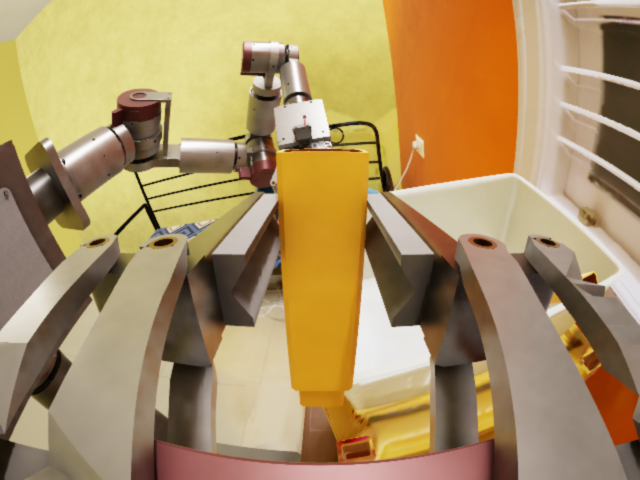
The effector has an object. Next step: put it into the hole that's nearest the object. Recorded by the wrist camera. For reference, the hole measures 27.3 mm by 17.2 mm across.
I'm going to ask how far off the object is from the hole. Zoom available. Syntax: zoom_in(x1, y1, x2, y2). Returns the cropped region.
zoom_in(140, 190, 430, 480)
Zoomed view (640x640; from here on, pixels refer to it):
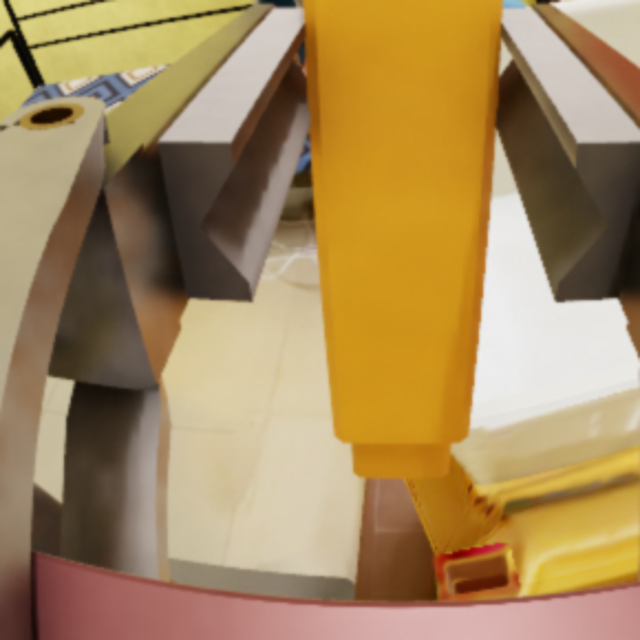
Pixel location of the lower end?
x=401, y=456
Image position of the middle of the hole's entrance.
x=476, y=573
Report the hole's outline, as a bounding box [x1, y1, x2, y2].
[443, 551, 511, 596]
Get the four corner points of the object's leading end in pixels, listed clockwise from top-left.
x=356, y=434, x=446, y=434, x=449, y=477, x=353, y=477
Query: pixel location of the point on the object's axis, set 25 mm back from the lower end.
x=401, y=398
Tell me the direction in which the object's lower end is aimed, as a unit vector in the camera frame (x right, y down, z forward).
[0.00, 0.93, 0.36]
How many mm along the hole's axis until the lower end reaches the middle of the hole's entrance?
Unclear from nearly end-on: roughly 106 to 136 mm. A side view would settle it.
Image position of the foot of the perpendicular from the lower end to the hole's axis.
x=450, y=468
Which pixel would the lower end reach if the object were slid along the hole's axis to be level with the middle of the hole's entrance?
x=445, y=565
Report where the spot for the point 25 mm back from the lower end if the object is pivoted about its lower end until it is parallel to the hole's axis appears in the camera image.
x=385, y=415
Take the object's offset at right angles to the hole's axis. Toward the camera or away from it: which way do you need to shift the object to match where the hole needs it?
Toward
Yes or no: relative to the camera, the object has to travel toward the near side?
Yes
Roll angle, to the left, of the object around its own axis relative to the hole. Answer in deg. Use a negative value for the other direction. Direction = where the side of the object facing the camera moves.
4
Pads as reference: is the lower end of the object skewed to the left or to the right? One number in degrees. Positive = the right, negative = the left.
0
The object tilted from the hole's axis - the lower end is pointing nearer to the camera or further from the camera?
nearer
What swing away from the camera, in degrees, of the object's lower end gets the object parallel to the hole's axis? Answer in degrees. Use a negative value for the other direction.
10
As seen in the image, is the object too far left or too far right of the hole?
Too far left
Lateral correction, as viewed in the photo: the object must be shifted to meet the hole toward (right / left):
Right
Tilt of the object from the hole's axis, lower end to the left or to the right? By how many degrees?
12 deg left
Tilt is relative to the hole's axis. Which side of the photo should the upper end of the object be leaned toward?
The left.
